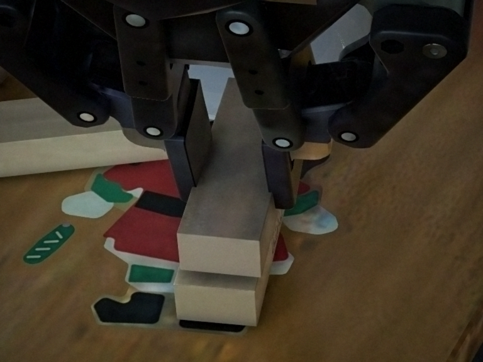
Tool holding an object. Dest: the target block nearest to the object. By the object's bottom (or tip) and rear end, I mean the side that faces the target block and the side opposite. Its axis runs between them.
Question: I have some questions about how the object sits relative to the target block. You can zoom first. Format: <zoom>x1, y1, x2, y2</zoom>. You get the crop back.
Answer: <zoom>120, 30, 420, 330</zoom>
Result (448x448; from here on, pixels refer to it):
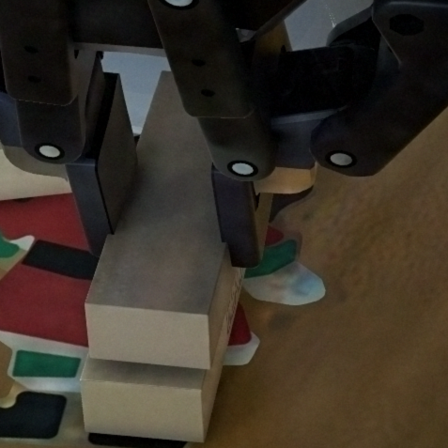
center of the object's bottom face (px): (186, 238)
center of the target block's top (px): (174, 260)
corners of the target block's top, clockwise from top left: (150, 146), (261, 153), (202, 391), (76, 380)
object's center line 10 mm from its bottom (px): (184, 200)
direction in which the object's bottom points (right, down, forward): [0.05, 0.77, 0.64]
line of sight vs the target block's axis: 50.3°
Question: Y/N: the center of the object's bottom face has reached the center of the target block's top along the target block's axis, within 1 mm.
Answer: no
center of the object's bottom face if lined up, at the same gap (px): (173, 247)
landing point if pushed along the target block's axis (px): (187, 251)
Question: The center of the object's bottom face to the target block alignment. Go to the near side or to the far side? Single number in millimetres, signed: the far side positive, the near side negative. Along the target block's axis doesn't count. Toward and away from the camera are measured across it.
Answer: -2.7
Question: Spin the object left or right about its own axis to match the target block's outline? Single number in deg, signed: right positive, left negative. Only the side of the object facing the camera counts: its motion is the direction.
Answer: 0.6
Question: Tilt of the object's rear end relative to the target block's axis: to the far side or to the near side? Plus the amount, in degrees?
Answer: near side, 1.0°
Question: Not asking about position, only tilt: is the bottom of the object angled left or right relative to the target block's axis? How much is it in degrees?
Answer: 0.0°
